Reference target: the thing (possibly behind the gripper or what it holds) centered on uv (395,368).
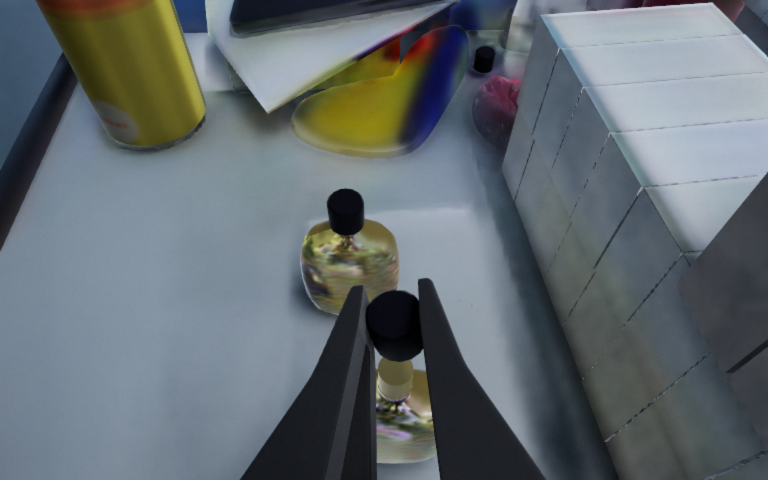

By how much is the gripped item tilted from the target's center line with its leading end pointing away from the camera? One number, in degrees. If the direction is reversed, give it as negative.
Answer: 3.2
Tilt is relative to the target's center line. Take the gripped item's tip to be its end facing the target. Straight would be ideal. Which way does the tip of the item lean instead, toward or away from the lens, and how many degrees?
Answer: Away from the lens, 3.2°
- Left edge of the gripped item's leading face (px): x=372, y=336
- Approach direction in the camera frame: [0.00, 0.61, 0.79]
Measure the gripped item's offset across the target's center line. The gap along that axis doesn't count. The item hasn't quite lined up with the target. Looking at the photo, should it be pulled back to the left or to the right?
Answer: It should be pulled back to the left.
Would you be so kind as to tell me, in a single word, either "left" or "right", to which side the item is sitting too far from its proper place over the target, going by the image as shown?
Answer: right
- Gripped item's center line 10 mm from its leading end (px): x=395, y=320
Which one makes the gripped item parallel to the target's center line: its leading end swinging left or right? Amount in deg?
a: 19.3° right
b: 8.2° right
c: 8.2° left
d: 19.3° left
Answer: c
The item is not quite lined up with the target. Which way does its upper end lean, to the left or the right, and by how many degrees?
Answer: To the left, 8.2°
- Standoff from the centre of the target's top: 29.5 mm
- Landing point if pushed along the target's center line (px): x=397, y=379
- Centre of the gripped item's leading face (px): x=400, y=336
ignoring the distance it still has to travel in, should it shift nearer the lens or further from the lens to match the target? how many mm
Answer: further from the lens, 3.6 mm
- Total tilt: 8.8°
